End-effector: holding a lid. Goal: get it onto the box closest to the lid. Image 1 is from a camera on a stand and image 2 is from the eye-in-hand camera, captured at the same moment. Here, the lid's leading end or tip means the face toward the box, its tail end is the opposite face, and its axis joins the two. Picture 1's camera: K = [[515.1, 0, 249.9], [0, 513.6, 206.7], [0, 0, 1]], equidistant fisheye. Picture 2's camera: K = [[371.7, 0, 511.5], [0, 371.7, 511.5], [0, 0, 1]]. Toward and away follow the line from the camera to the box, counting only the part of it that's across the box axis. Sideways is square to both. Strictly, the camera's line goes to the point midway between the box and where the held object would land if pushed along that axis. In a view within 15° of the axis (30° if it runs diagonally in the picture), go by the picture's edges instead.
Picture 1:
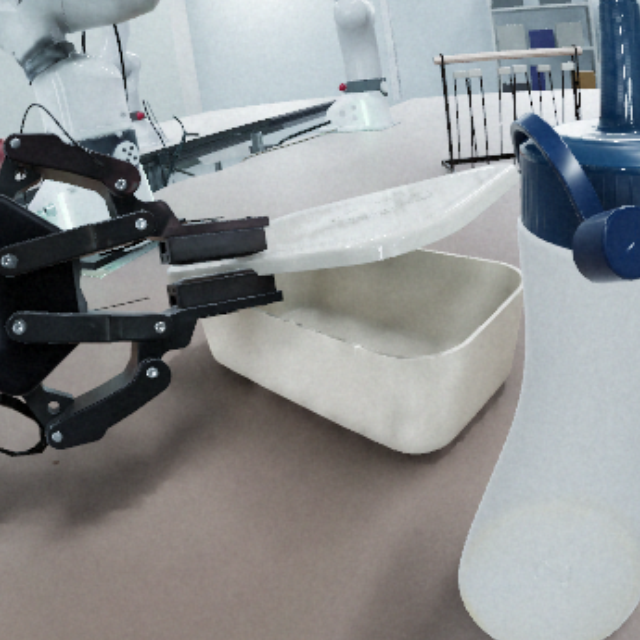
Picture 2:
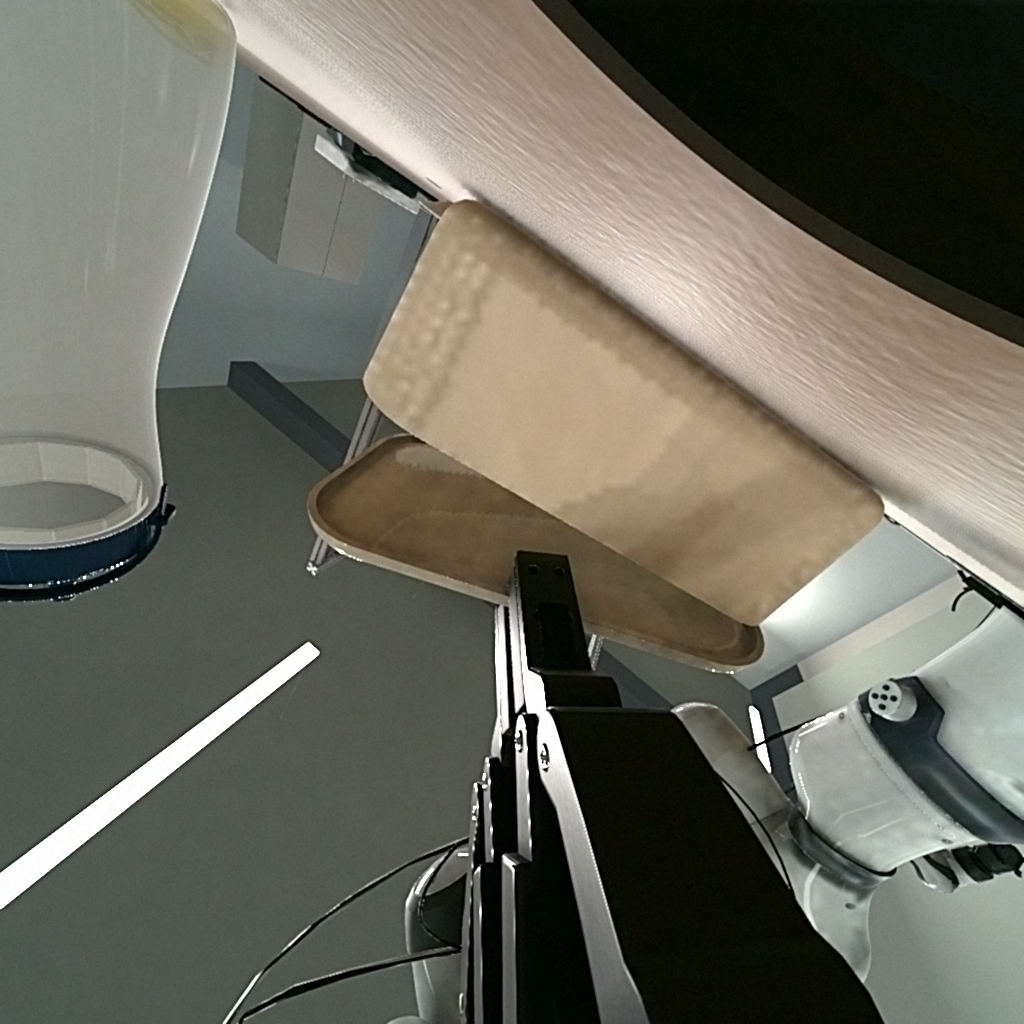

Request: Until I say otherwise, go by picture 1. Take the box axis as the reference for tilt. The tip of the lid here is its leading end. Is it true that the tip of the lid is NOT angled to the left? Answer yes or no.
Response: yes
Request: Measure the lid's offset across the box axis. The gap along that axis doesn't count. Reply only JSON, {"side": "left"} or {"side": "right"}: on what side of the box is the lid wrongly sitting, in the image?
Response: {"side": "left"}
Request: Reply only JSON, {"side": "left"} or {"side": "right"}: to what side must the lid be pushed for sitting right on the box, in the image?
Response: {"side": "right"}
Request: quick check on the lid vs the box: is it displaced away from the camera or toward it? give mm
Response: toward the camera, 7.8 mm
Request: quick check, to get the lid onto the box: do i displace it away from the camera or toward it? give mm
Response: away from the camera, 7.8 mm
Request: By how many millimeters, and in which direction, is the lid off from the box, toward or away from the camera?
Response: 7.8 mm toward the camera
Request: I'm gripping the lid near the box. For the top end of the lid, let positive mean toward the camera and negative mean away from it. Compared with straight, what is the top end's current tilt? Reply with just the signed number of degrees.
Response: -8
